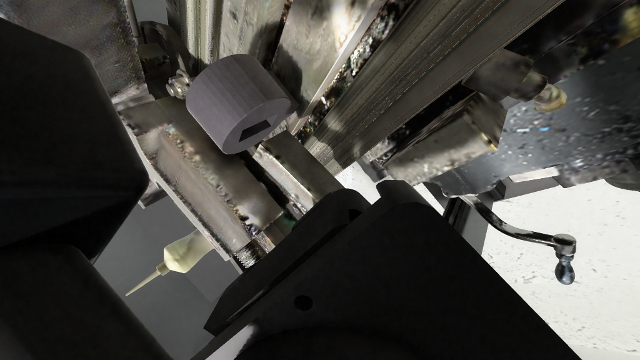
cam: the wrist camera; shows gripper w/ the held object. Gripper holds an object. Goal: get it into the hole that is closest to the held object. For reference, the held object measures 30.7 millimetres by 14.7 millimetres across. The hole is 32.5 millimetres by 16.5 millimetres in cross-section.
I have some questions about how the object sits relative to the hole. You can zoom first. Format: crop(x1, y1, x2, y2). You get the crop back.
crop(200, 100, 350, 250)
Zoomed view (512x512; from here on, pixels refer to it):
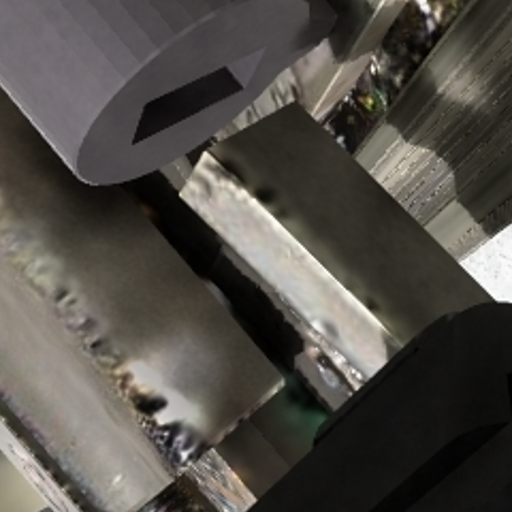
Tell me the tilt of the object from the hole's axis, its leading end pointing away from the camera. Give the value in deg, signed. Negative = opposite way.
-0.5
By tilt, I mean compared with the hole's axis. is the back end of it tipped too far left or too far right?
right
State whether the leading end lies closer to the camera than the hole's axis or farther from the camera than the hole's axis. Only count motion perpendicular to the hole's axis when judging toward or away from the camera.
Closer
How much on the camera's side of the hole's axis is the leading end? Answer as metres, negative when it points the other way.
0.0060
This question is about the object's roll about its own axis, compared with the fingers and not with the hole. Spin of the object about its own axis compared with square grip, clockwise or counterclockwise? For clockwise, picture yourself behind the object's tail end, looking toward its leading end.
Counterclockwise
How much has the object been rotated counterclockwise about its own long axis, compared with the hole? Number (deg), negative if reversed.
-12.7
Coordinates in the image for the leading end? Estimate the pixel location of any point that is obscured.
(239, 144)
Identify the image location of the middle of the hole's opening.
(200, 95)
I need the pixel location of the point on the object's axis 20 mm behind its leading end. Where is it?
(307, 212)
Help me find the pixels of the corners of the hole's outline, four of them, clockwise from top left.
(145, 103), (267, 46), (245, 88), (130, 146)
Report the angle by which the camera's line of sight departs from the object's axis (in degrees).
76.4
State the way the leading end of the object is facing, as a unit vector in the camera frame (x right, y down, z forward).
[-0.71, -0.70, -0.04]
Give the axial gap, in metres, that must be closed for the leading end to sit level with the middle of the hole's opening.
0.0150 m
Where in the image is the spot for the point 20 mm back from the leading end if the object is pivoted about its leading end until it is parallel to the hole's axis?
(300, 219)
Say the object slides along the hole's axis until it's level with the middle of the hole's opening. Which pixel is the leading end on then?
(192, 88)
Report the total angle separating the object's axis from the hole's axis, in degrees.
5.7
